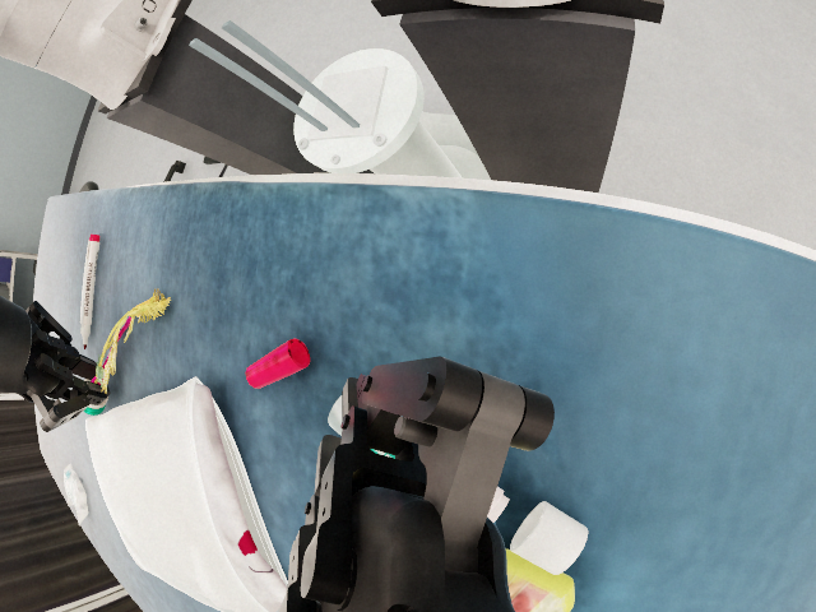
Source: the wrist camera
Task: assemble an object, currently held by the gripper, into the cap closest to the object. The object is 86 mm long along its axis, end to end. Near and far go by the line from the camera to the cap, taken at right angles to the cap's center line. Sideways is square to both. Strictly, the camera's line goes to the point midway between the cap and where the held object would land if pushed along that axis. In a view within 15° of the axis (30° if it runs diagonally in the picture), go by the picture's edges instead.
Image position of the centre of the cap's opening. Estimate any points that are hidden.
[527, 525]
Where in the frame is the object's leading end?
[496, 517]
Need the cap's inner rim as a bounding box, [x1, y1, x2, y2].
[511, 504, 543, 547]
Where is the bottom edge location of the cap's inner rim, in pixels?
[512, 547]
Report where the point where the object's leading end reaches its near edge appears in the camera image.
[497, 518]
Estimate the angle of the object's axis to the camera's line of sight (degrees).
85.7
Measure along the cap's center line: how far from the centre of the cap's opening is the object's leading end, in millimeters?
15 mm
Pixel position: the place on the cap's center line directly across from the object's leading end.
[500, 508]
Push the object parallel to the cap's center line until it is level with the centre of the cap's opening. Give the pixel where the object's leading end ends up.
[524, 534]
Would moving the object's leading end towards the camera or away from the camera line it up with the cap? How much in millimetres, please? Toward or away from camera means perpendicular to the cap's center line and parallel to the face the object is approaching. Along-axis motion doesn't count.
Hard to tell from this view: probably between 1 mm away and 12 mm away. I'd look again from closer, or from another side.
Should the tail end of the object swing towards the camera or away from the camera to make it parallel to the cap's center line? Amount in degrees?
4.7° towards
